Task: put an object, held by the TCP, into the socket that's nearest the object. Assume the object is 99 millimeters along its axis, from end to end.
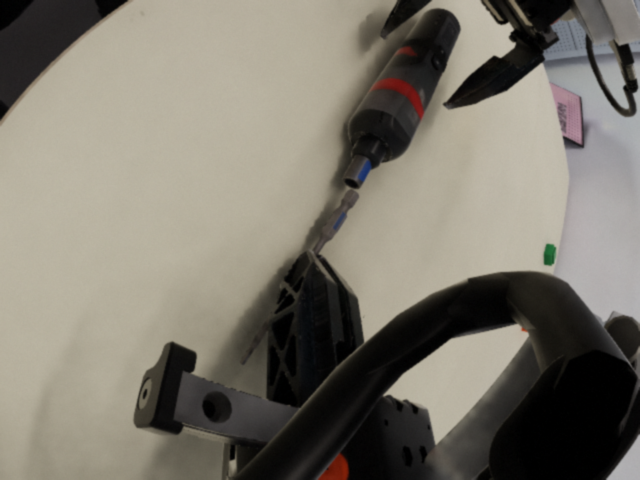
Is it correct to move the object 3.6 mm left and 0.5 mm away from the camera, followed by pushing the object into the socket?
Not yet. Tilt the object's rear end 4° right and 6° towards the camera, pivoting on its leading end. Then make that move, and guide it straight in.
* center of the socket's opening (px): [351, 183]
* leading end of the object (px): [354, 192]
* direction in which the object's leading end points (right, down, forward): [0.54, -0.83, 0.14]
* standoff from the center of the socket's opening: 3.7 mm
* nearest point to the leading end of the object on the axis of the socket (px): [347, 189]
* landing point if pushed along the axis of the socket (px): [357, 186]
